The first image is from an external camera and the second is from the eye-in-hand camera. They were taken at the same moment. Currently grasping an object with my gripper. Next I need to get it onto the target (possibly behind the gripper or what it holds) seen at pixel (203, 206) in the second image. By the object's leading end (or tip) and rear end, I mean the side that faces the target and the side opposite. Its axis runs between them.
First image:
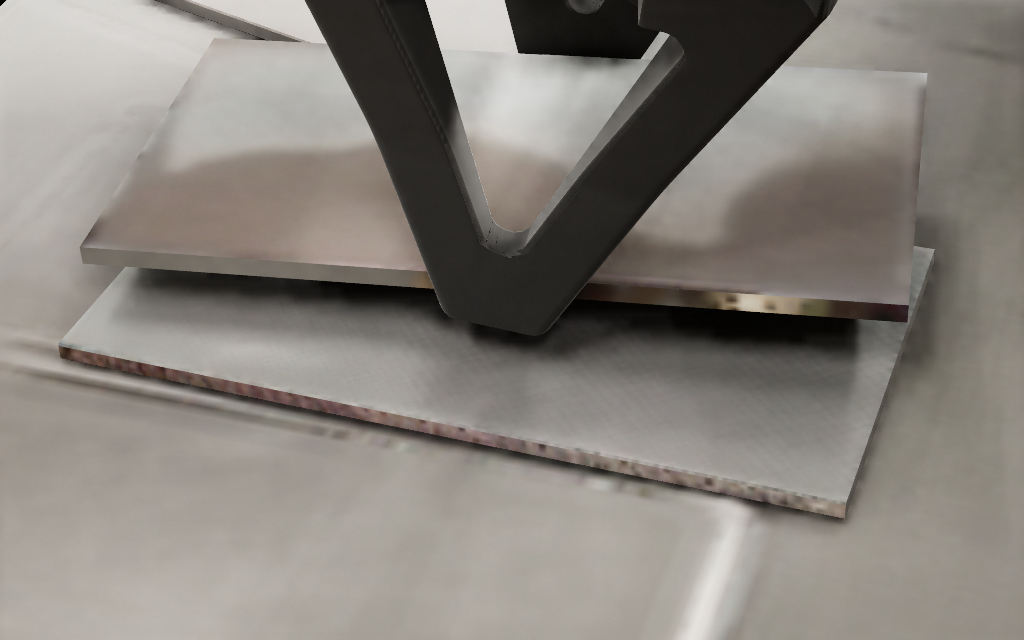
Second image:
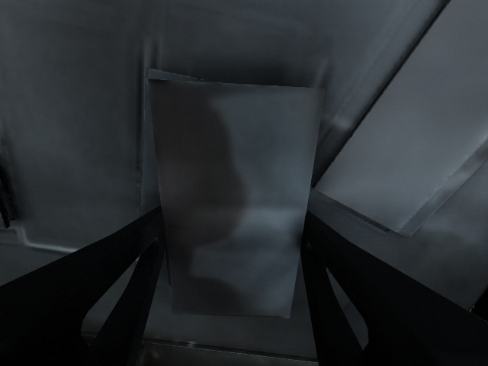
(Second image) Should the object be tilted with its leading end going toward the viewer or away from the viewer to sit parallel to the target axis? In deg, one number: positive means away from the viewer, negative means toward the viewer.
-1

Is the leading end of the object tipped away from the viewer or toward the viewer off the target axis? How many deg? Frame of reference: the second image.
away, 1°

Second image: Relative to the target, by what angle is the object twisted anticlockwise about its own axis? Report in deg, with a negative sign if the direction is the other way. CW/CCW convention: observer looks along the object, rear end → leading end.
9

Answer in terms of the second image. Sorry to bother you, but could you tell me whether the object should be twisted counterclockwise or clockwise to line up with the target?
Clockwise

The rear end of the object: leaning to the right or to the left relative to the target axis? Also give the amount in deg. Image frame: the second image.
0°

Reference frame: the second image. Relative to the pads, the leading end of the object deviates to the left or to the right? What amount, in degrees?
Hard to tell from this view: probably between 32° left and 5° right. I'd look again from closer, or from another side.

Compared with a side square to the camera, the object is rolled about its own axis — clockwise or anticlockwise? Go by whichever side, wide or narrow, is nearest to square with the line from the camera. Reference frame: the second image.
anticlockwise
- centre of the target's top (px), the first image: (505, 295)
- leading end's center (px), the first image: (524, 172)
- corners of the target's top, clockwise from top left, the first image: (241, 132), (938, 247), (848, 506), (54, 345)
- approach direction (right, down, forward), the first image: [0.03, 0.81, 0.59]
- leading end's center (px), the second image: (234, 220)
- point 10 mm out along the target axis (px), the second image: (199, 217)
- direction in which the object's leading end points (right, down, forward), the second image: [0.00, -0.40, 0.92]
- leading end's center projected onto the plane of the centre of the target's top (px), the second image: (235, 208)
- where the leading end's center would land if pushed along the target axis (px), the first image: (526, 235)

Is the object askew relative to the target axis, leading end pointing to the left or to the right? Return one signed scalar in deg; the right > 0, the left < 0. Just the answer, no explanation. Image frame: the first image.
1

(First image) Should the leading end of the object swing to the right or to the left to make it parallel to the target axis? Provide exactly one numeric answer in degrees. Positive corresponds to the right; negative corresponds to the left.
-1
